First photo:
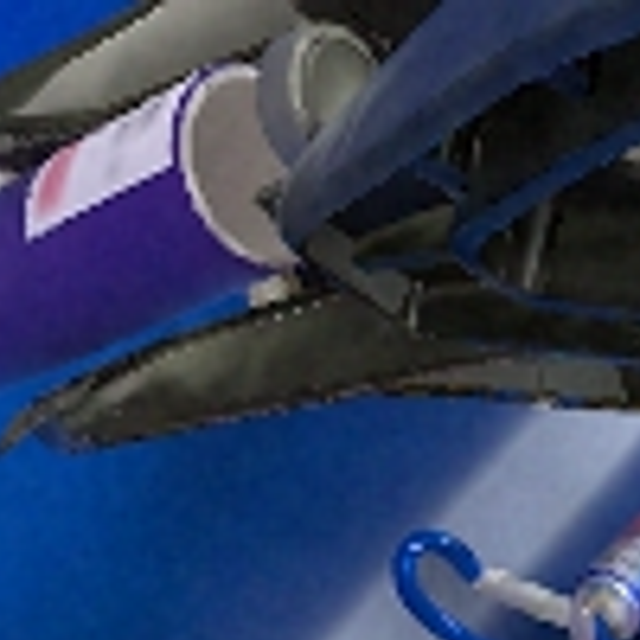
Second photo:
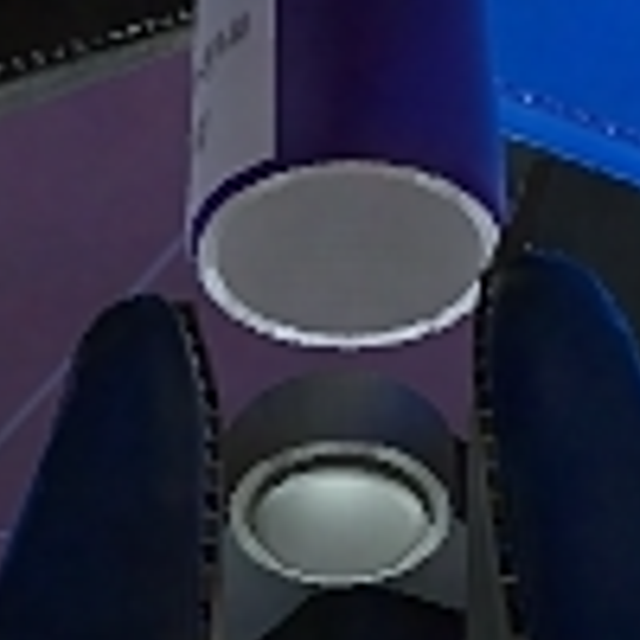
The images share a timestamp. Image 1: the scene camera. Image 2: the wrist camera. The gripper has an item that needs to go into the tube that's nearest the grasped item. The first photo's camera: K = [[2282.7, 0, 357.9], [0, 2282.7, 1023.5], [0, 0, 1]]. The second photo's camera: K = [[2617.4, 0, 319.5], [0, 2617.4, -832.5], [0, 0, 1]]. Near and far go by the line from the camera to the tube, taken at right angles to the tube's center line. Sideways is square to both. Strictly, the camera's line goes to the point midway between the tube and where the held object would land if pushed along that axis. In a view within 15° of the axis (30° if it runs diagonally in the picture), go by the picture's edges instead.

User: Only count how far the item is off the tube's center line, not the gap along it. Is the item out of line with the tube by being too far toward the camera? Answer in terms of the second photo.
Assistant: No

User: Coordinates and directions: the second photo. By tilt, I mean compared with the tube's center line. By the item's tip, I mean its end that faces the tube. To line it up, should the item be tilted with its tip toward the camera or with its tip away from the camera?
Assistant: Tilt it 6° with its tip toward the camera.

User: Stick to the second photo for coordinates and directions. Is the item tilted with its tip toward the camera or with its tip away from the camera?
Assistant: It's tilted 6° with its tip away from the camera.

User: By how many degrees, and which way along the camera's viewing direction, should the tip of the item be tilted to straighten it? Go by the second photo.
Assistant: 6° toward the camera
